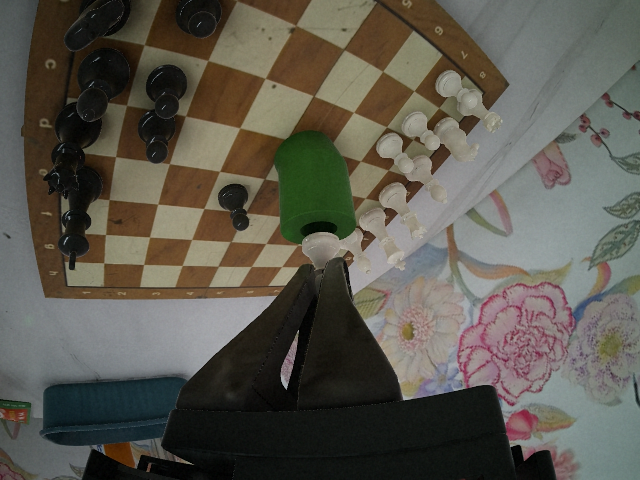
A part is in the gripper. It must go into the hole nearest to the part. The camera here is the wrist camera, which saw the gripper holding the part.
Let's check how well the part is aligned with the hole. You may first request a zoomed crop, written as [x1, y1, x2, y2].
[280, 190, 390, 300]
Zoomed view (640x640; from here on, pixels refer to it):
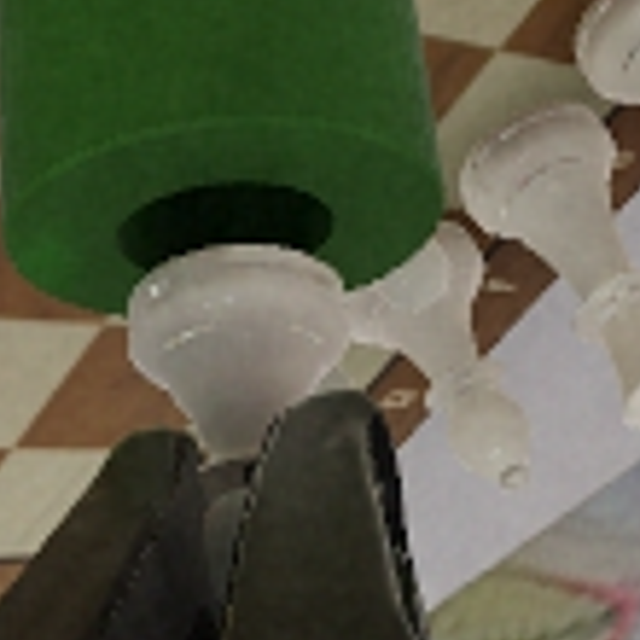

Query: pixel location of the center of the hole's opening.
x=225, y=233

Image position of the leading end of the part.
x=236, y=298

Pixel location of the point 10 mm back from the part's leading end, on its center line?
x=246, y=423

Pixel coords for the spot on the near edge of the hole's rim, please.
x=220, y=183

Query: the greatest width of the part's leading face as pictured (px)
218

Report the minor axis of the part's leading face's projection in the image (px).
108

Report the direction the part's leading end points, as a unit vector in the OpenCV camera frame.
[-0.07, -0.86, 0.50]

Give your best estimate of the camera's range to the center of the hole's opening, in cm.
14.3 cm

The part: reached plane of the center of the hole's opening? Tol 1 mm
No

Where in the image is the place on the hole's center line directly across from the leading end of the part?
x=234, y=322

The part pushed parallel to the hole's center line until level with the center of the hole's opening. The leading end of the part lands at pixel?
x=227, y=208

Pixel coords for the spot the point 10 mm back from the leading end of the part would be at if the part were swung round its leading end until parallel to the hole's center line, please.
x=249, y=428

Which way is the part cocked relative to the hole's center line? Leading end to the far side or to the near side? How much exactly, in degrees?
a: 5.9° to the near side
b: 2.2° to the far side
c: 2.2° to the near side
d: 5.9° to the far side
d

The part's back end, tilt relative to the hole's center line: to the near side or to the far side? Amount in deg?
5.9° to the near side

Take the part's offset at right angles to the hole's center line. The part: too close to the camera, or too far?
Too close

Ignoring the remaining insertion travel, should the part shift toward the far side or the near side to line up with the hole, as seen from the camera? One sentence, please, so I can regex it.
It should shift toward the far side.

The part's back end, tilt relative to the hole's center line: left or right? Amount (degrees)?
1.0° left

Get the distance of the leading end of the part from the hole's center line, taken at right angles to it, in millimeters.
4
